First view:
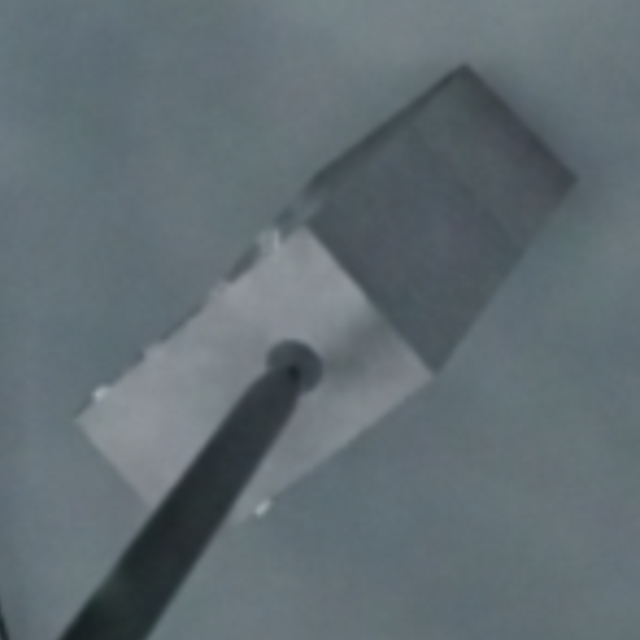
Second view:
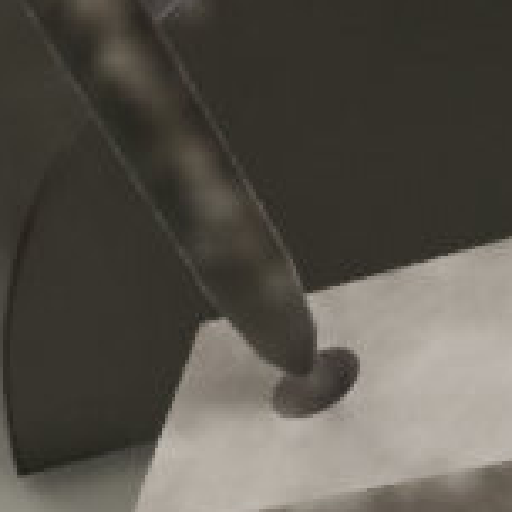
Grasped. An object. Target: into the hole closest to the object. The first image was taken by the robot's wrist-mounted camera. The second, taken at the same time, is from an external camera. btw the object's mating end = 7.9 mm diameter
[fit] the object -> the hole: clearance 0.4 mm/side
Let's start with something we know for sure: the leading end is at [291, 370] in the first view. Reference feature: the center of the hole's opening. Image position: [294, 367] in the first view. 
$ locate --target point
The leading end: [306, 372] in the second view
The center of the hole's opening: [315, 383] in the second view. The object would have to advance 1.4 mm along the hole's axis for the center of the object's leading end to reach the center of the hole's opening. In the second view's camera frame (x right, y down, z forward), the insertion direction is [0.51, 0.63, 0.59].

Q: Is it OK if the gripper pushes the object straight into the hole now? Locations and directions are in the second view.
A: No. Tilt the object's back end 3° to the near side, pivoting on its leading end. Then guide it straight in.
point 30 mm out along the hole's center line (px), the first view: [219, 449]
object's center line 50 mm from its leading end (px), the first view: [177, 533]
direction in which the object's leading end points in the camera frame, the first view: [0.21, -0.32, 0.92]
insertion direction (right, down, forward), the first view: [0.26, -0.28, 0.92]
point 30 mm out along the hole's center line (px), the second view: [143, 115]
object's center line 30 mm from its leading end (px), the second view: [136, 89]
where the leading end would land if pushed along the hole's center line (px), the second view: [313, 383]
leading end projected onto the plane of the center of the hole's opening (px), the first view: [295, 366]
